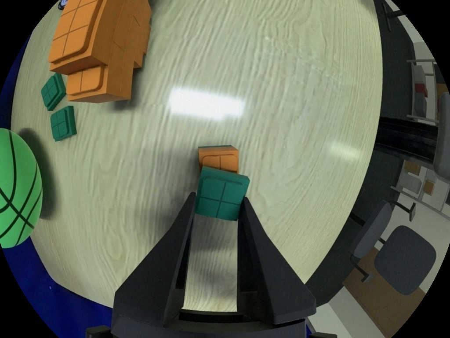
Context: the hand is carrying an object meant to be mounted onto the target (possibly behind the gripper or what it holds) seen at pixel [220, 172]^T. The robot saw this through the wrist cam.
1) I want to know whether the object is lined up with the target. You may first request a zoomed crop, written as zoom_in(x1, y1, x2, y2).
zoom_in(170, 140, 270, 240)
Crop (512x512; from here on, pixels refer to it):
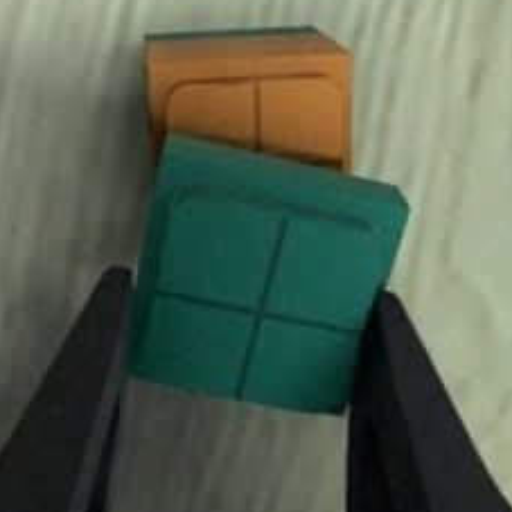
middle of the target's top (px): [259, 168]
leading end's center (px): [257, 267]
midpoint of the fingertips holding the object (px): [249, 302]
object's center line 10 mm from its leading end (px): [259, 298]
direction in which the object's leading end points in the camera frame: [-0.05, -0.26, 0.96]
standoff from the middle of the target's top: 15.0 mm
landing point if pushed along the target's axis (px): [242, 226]
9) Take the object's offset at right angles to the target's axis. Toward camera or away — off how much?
7.8 mm away from the camera.
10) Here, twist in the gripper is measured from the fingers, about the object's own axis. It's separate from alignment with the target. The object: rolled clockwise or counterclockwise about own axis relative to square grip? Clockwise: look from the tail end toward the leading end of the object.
clockwise
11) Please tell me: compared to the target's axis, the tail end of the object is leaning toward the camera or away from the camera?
toward
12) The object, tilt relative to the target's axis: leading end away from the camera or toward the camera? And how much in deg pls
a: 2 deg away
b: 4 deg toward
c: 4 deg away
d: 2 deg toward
c
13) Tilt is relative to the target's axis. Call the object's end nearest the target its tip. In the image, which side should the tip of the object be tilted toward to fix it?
Left
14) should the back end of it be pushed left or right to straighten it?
right
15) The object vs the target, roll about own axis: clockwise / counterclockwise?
clockwise
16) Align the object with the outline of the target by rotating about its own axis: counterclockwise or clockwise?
counterclockwise
